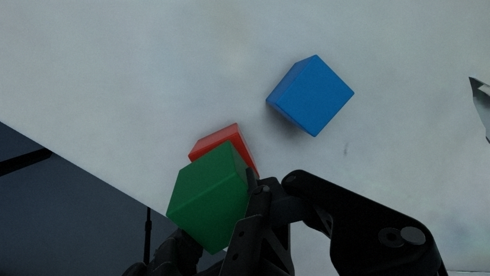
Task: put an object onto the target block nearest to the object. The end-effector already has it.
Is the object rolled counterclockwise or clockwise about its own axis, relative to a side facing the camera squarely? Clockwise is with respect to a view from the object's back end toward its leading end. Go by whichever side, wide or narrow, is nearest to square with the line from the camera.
counterclockwise
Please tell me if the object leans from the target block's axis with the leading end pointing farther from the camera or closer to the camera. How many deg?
closer, 6°
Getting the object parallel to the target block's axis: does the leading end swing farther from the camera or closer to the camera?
farther
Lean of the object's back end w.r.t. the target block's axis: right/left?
right
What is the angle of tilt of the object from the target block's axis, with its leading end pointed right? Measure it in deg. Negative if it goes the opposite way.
-6
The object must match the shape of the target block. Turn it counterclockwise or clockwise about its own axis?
clockwise
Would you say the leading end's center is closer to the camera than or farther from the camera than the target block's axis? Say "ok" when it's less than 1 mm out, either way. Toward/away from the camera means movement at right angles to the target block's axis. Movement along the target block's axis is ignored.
farther
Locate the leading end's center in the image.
(219, 174)
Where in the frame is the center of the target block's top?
(224, 167)
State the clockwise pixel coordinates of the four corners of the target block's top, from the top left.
(186, 155), (238, 131), (260, 178), (212, 199)
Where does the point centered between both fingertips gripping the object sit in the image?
(226, 192)
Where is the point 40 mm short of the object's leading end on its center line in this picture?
(221, 207)
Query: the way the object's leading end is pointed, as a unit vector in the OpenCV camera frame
[-0.16, -0.38, 0.91]
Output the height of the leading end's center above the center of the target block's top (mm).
4.6 mm
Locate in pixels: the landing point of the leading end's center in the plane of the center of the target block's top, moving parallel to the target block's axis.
(220, 172)
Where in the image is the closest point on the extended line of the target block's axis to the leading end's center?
(224, 169)
